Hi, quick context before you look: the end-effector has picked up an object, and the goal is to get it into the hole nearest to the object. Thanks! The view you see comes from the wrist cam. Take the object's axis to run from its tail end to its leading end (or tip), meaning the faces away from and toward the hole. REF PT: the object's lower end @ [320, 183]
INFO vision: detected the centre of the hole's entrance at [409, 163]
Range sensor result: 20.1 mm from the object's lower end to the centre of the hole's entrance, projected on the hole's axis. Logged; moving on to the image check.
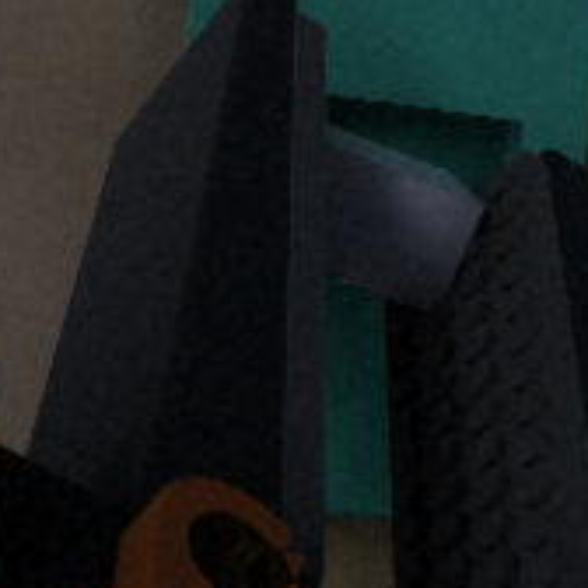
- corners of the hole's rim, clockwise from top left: [309, 91], [524, 121], [508, 234], [292, 205]
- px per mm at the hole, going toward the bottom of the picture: 10.6
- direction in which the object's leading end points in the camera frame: [-0.24, -0.15, 0.96]
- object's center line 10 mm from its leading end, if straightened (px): [332, 194]
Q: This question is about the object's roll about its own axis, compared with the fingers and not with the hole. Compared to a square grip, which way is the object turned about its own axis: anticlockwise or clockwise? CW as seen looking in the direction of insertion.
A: anticlockwise
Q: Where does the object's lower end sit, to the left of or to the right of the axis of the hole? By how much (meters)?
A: left, 0.0103 m
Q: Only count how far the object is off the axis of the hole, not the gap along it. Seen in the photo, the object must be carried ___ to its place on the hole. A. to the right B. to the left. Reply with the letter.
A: A
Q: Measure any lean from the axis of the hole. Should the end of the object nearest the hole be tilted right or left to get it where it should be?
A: right
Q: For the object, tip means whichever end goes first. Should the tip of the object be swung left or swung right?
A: It should be swung right.
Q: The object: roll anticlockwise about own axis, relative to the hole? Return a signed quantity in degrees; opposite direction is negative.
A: -15
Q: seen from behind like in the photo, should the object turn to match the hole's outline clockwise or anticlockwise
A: anticlockwise
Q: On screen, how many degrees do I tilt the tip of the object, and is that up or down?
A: 10°, down
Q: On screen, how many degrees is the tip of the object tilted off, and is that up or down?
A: 10°, up
